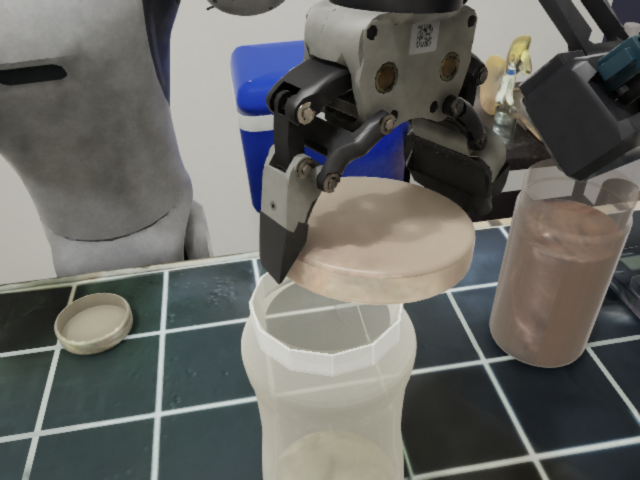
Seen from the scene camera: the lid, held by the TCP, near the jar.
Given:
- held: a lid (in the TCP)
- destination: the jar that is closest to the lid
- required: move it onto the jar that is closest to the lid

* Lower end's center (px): (368, 246)
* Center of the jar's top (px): (326, 297)
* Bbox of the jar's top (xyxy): [249, 250, 403, 354]
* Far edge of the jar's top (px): (328, 250)
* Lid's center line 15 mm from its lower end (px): (370, 221)
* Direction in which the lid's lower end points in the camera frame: [-0.03, 0.87, 0.50]
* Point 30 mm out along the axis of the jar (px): (325, 250)
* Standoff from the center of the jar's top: 12 mm
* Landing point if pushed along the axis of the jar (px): (367, 264)
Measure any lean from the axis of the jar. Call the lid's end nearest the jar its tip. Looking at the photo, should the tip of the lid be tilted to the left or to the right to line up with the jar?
To the right.
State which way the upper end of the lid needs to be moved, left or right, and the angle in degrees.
Left, 3 degrees
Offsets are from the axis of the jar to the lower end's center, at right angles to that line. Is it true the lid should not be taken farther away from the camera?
Yes
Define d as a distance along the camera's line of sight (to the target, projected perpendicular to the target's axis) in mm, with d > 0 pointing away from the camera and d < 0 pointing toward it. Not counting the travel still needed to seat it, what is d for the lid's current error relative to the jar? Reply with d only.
26
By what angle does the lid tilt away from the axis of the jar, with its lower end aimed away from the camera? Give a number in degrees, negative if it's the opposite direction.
-7
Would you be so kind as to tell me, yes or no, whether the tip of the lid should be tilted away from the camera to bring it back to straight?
Yes
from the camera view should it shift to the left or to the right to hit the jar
to the left
